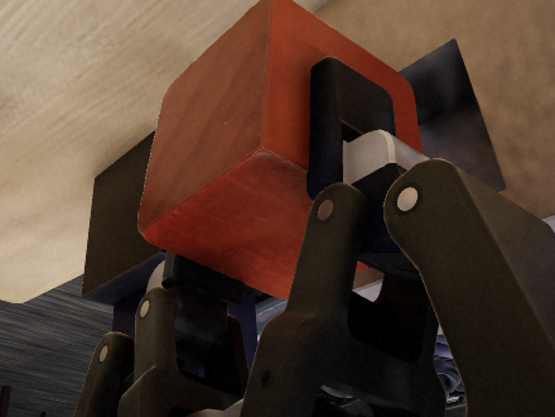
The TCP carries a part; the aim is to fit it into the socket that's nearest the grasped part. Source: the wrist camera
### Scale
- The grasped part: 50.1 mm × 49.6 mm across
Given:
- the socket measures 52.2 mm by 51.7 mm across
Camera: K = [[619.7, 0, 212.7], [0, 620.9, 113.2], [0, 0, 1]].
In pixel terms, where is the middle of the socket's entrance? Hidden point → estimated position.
(399, 147)
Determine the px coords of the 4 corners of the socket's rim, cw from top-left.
(322, 117), (455, 37), (507, 189), (343, 257)
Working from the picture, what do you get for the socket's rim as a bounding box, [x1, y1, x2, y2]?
[322, 37, 507, 257]
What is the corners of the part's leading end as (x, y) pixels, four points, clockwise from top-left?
(292, 159), (414, 81), (437, 242), (288, 304)
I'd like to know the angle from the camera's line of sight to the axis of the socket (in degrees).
42
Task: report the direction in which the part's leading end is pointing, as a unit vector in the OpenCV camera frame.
[0.80, 0.45, 0.40]
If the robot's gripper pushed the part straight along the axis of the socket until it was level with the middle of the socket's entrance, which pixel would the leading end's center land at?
(385, 210)
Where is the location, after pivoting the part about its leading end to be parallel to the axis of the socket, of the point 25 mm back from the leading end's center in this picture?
(288, 162)
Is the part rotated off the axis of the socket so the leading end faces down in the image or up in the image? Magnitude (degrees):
2 degrees down
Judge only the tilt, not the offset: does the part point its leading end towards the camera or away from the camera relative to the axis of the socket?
towards
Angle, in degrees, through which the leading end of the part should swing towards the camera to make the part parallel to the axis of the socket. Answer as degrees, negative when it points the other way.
-9
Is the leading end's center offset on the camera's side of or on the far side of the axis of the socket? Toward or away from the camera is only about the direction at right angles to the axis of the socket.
camera's side
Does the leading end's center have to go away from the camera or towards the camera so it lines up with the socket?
away
